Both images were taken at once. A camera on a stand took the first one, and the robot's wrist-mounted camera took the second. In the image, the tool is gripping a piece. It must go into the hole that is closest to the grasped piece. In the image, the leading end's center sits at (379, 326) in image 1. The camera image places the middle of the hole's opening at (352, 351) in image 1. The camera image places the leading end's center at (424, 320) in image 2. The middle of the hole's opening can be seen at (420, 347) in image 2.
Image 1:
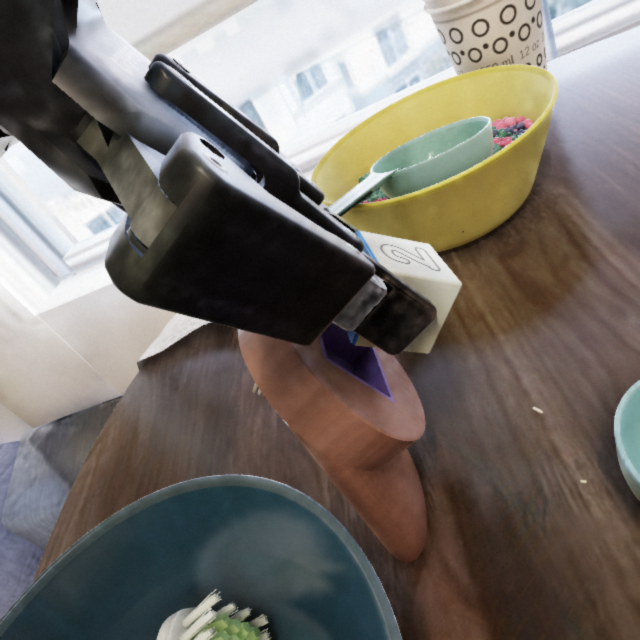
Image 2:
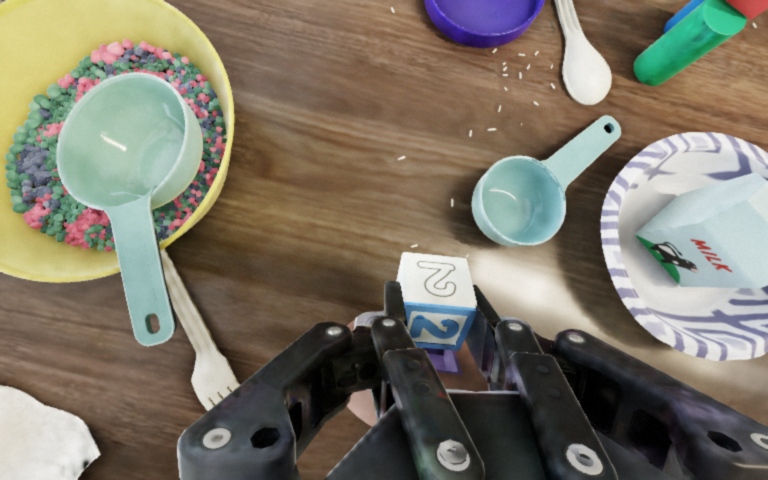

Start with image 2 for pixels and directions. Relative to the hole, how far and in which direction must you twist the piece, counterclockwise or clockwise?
Twist it 4° clockwise.
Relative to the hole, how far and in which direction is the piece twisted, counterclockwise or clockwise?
It's twisted 4° counterclockwise.
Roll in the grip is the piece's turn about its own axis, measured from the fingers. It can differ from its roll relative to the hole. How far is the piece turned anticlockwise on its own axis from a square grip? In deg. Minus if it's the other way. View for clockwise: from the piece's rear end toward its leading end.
-1
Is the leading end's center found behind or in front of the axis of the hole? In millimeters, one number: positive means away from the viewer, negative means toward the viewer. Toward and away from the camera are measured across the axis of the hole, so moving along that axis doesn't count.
0.1
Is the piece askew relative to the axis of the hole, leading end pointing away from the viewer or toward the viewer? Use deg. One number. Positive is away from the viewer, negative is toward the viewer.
25
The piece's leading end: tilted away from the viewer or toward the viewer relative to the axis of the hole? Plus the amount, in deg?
away, 25 degrees
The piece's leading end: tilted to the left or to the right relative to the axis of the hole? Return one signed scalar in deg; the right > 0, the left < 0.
-4
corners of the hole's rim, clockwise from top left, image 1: (314, 307), (372, 347), (391, 398), (327, 357)
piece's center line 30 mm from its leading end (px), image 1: (408, 256)
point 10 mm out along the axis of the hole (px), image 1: (370, 334)
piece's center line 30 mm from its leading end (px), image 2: (438, 278)
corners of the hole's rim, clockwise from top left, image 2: (388, 327), (447, 335), (458, 372), (388, 362)
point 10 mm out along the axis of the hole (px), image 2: (423, 329)
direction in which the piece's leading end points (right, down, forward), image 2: [-0.12, 0.76, 0.64]
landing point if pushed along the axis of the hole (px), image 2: (419, 347)
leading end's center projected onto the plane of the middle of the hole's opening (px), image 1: (352, 351)
